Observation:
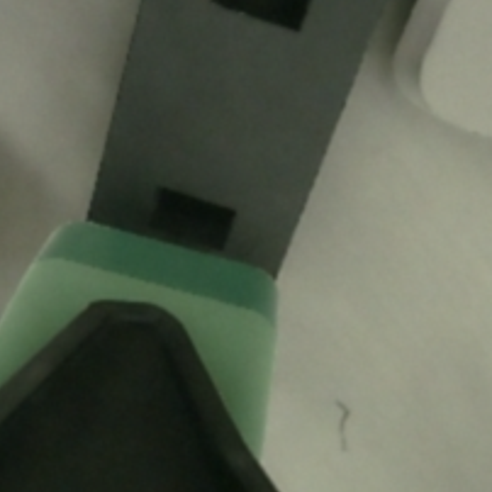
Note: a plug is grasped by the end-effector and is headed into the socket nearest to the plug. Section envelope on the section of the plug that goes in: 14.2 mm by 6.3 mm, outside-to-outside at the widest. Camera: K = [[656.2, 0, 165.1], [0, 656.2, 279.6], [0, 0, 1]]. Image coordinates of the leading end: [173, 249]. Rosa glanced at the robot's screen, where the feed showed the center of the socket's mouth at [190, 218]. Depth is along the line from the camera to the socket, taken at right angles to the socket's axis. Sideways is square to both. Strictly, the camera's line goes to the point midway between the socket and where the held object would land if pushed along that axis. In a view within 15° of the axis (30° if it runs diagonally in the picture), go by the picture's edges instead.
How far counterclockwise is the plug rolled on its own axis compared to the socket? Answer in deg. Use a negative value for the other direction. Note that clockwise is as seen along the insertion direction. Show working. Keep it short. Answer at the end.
Across its leading end, its midline runs from [140, 240] to [207, 258]
Matched to the socket, that would run from [140, 239] to [206, 260]
So it's rolled about 3° counterclockwise
Answer: +3
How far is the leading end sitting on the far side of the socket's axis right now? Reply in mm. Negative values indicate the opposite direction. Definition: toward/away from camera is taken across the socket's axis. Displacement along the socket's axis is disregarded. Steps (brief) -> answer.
Leading end at [173, 249], socket at [190, 218]
Gap along the axis ≈ 3.1 mm
Pushed straight in, it lands at [175, 244]
Its miss has a component of 29.6 px away from the camera
Scale that way ≈ 4.58 px/mm
Offset = 29.6 / 4.58 = 6.5 mm
Answer: +6.5
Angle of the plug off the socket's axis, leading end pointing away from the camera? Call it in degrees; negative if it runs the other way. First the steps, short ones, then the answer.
If it were straight, the plug would be seen about 21° from end-on
It's seen about 35° from end-on
Its tail end leans 35 - 21 = 14° away from the camera, so its leading end points toward the camera
Answer: -14
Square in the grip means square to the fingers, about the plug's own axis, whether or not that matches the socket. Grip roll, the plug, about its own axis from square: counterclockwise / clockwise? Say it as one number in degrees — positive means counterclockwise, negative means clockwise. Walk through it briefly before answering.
Across its leading end, its midline runs from [140, 240] to [207, 258]
Square in the fingers, that would run from [141, 236] to [205, 263]
So it's rolled about 9° counterclockwise
Answer: +9
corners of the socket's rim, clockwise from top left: [156, 184], [237, 211], [222, 251], [144, 225]
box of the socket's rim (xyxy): [144, 184, 237, 251]
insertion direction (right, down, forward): [0.15, -0.37, 0.92]
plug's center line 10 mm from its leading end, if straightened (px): [166, 266]
